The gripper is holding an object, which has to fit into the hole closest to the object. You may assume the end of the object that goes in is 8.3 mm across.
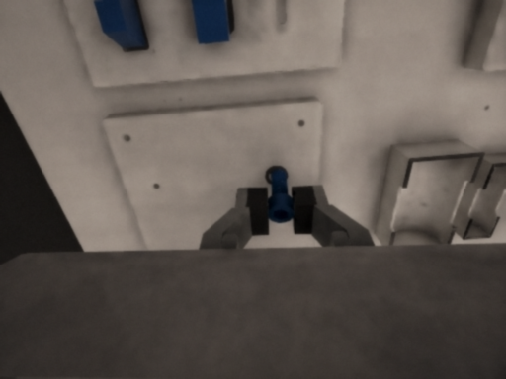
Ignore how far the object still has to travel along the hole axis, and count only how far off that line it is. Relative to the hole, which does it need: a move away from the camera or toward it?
away
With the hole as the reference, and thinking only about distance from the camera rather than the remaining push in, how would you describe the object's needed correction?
Further from the camera
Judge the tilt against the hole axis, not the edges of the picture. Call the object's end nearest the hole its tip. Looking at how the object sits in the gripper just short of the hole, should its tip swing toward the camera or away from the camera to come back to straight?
Its tip should swing 13° away from the camera.
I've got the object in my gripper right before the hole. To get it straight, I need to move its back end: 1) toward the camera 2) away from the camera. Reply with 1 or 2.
1
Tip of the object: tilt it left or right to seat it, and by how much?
Left by 7°
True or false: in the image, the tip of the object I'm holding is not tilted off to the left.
True
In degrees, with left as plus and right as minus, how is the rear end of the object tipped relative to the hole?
+7°
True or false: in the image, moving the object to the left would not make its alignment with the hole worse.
True
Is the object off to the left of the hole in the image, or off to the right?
It's off to the right.
